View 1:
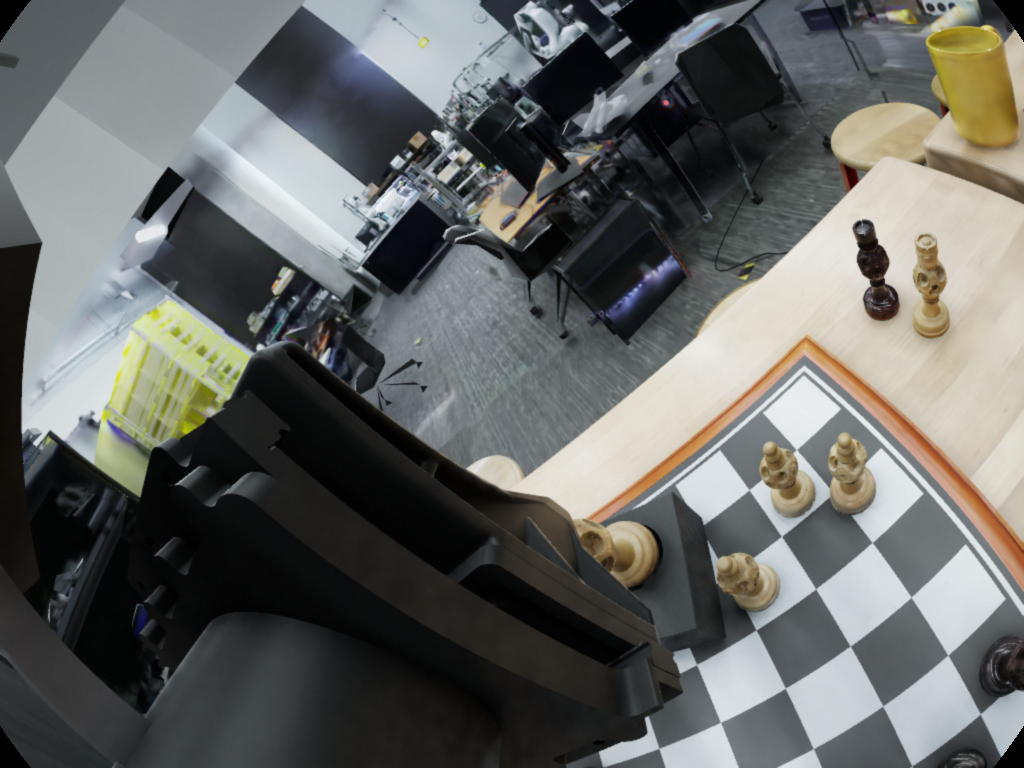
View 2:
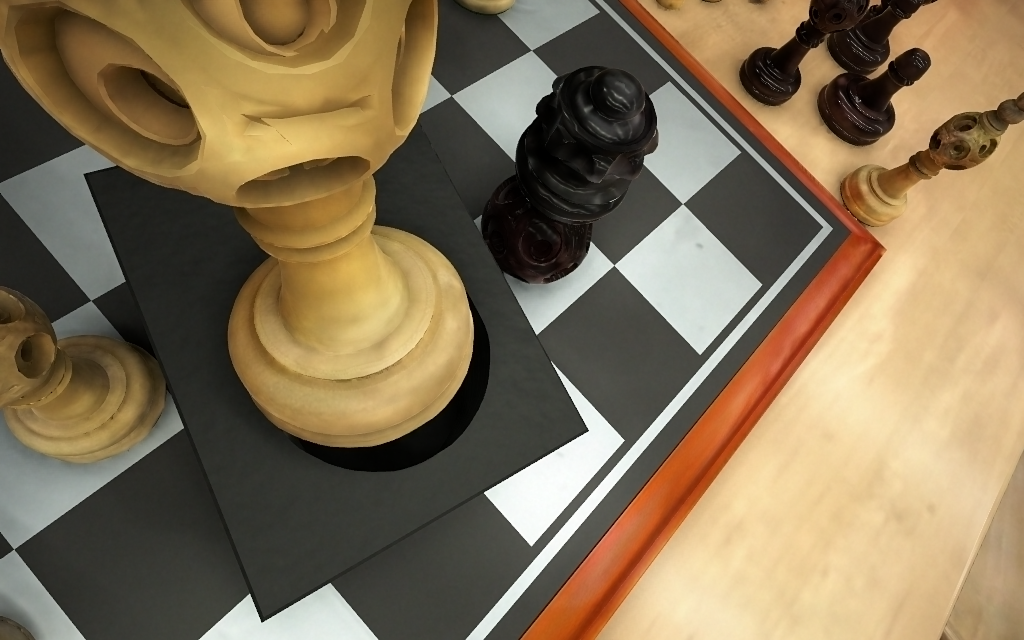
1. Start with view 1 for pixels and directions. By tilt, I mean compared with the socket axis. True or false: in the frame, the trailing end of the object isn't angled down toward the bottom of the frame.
False
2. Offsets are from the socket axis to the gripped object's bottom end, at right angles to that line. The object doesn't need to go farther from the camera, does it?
Yes, it does.
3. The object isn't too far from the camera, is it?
No, it isn't.
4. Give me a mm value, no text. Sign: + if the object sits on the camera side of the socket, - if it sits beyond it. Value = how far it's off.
2.7
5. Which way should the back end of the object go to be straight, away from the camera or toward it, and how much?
Away from the camera, 13 degrees.
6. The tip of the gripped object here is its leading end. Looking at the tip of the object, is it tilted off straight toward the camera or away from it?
Away
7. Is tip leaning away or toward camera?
away
